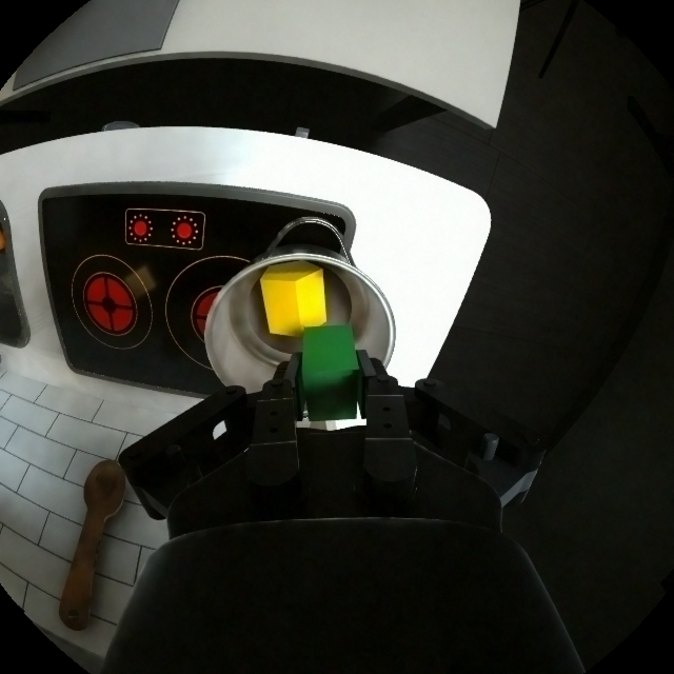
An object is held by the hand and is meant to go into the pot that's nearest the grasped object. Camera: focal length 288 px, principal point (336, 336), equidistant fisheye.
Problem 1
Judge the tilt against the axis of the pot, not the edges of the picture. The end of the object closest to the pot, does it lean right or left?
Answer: It leans right.

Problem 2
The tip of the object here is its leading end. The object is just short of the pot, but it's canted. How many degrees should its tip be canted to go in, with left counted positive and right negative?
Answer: +3.9°

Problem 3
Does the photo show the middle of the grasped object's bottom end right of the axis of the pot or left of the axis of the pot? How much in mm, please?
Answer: Right, 17 mm

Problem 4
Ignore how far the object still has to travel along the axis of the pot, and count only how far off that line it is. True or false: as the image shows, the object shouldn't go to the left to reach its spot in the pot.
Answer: False

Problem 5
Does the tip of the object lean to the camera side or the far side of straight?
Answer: It leans to the camera side, by 3.5°.

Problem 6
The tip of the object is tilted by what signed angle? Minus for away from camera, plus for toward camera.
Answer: +3.5°

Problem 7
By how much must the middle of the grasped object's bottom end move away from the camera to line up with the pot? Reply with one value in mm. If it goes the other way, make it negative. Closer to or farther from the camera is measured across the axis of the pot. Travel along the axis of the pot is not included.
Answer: 1

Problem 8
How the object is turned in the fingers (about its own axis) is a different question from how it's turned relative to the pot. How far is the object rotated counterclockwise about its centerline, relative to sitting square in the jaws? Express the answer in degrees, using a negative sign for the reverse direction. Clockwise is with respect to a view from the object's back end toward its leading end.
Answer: 0.3
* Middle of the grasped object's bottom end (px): (328, 351)
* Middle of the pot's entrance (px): (300, 349)
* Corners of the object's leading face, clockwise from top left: (304, 326), (350, 324), (350, 373), (309, 375)
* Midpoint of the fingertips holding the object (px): (330, 372)
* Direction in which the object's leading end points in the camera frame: [-0.06, -0.59, 0.80]
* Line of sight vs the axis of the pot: 34.8°
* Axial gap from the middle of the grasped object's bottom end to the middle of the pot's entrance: 7 mm
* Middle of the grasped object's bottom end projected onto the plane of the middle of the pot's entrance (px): (327, 344)
